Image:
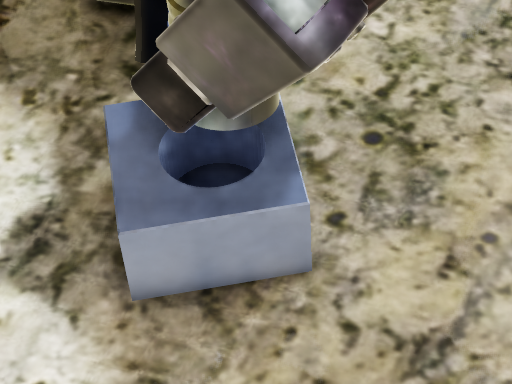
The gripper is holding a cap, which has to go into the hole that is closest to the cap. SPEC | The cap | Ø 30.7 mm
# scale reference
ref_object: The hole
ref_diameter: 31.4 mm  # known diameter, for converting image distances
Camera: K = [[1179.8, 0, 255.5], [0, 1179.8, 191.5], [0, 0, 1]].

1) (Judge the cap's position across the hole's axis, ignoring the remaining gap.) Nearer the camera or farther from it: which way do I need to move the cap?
Nearer the camera.
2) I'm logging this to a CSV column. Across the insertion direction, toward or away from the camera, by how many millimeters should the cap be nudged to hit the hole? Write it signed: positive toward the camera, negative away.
11.7
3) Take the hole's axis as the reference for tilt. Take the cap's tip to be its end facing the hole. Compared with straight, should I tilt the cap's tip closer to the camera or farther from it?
Farther from the camera.
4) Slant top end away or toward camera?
toward
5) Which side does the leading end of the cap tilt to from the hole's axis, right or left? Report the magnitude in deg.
left, 3°
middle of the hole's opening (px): (212, 148)
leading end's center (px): (227, 99)
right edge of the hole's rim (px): (265, 142)
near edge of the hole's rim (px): (215, 187)
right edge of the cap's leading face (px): (279, 95)
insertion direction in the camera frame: [0.06, 0.68, 0.73]
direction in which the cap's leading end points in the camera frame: [0.02, 0.77, 0.64]
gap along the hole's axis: 7.7 mm
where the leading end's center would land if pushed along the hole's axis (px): (228, 118)
